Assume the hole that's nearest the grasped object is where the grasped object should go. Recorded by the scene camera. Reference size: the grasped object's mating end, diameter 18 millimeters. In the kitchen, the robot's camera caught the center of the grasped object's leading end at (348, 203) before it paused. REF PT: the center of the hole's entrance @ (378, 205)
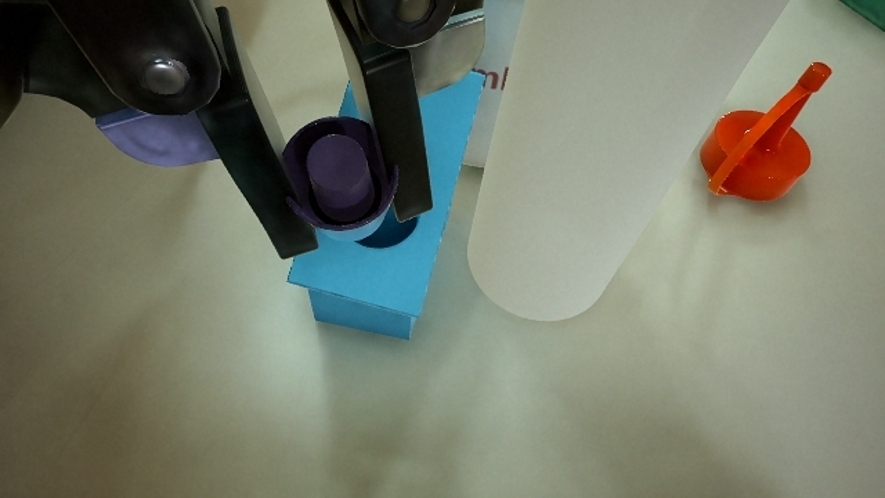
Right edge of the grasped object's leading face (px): (387, 204)
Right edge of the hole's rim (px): (421, 206)
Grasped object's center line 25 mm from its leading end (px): (338, 168)
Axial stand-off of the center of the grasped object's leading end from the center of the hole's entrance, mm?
Unclear when looking along the axis: about 23 to 38 mm. A side view would help.
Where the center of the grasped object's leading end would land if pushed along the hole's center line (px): (354, 225)
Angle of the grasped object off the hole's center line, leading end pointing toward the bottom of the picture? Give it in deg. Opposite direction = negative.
2
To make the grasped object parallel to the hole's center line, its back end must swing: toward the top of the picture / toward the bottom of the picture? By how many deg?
Down, 2°
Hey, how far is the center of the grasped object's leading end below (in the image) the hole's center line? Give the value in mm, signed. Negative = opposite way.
5.0
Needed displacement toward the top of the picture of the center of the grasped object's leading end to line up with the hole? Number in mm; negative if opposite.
5.0
